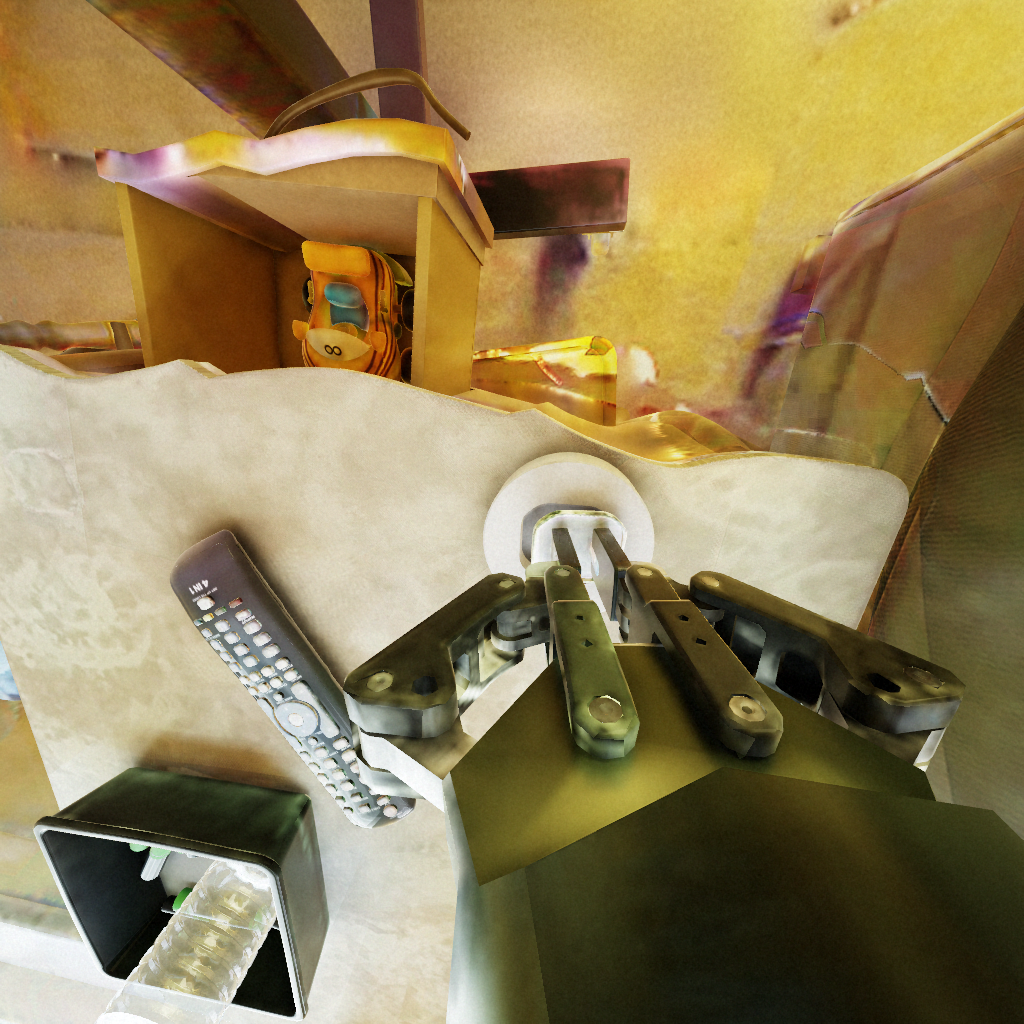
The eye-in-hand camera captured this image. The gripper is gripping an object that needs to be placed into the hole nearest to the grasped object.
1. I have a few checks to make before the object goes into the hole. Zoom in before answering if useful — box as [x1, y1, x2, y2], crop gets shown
[460, 410, 680, 630]
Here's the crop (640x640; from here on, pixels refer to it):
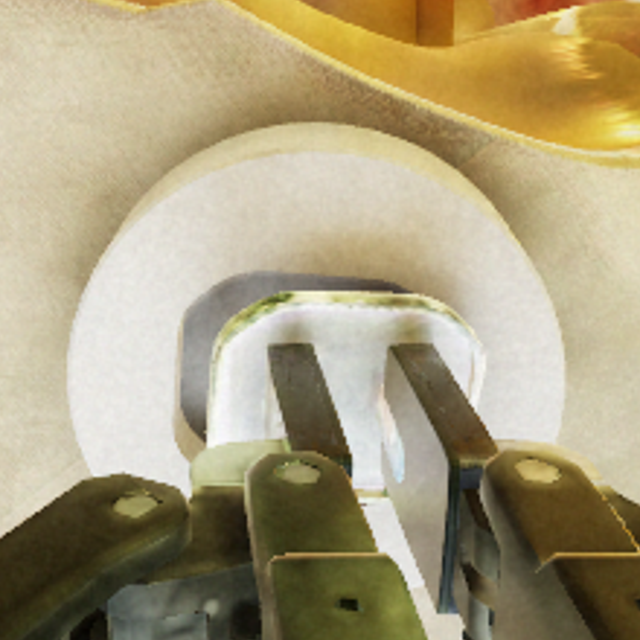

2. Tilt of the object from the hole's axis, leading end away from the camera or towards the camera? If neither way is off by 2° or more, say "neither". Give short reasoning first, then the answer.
Leading end at (340, 395)
10 mm back along its center line: (350, 433)
If it were straight, that would be at (342, 421)
The difference has a component of 12.2 px away from the camera
At about 6.39 px/mm, that's 12.2 / 6.39 = 1.9 mm
Its back end leans asin(1.9 / 10) = 11° that way, so its leading end points towards the camera
Answer: Towards

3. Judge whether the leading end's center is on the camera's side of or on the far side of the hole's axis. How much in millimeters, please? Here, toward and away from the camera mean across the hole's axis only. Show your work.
Leading end at (340, 395), hole at (309, 391)
Gap along the axis ≈ 5.0 mm
Pushed straight in, it lands at (339, 382)
Its miss has a component of 8.5 px towards the camera
Scale that way ≈ 5.94 px/mm
Offset = 8.5 / 5.94 = 1.4 mm
Answer: 1.4 mm to the camera's side

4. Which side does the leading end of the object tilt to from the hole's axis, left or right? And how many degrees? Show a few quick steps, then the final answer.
Leading end at (340, 395)
10 mm back along its center line: (350, 433)
If it were straight, that would be at (342, 421)
The difference has a component of 8.3 px right
At about 7.04 px/mm, that's 8.3 / 7.04 = 1.2 mm
Its back end leans asin(1.2 / 10) = 7° that way, so its leading end points left
Answer: 7° left
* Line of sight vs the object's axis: 34°
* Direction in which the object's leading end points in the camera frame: [-0.01, -0.47, 0.88]
